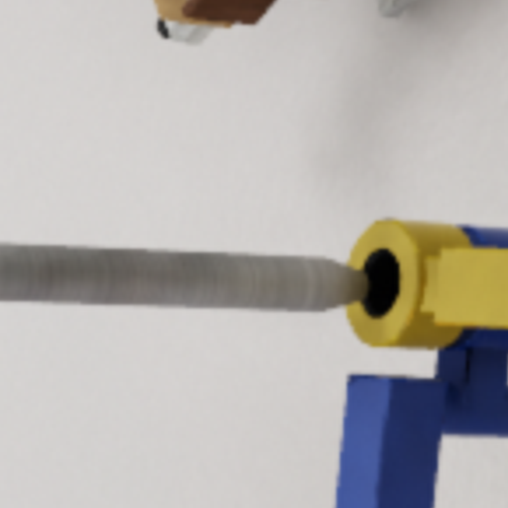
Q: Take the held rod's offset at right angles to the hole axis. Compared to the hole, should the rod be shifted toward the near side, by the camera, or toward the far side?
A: Toward the near side, 2 mm.
